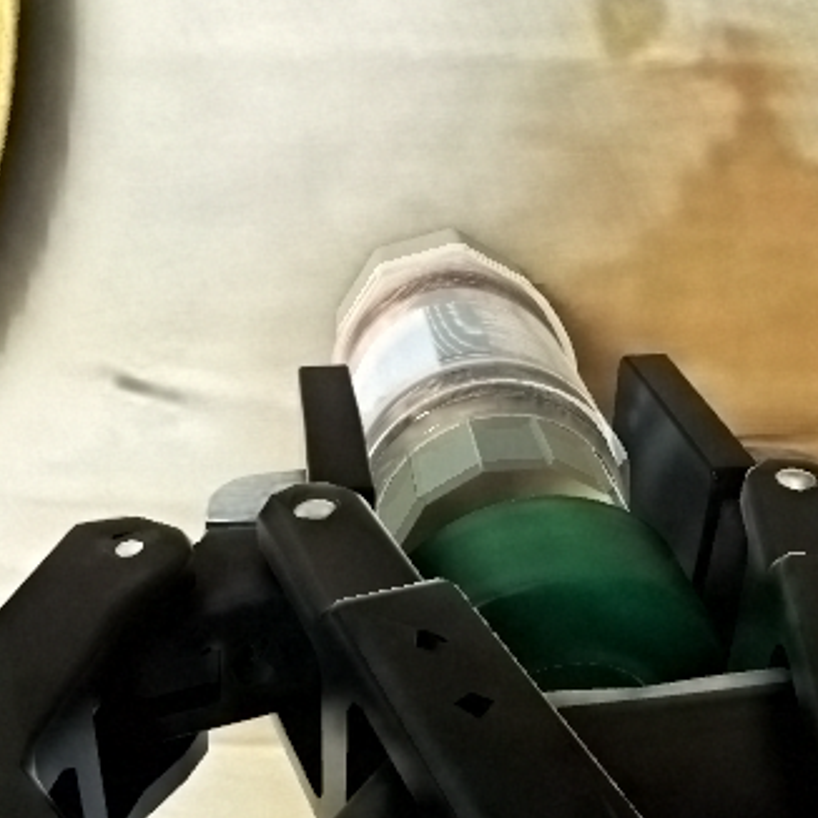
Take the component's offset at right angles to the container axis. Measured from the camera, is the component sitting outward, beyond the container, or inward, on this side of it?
Outward

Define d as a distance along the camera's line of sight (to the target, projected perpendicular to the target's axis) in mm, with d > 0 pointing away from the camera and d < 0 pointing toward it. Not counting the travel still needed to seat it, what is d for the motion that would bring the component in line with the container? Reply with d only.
-2.2

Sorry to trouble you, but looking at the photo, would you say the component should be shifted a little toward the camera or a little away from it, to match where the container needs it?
toward

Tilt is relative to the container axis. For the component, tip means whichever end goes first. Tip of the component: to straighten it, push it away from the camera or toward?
Away

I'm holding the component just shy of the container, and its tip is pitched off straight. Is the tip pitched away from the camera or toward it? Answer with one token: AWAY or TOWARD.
TOWARD

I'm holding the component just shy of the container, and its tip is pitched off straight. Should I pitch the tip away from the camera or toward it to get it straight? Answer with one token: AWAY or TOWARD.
AWAY
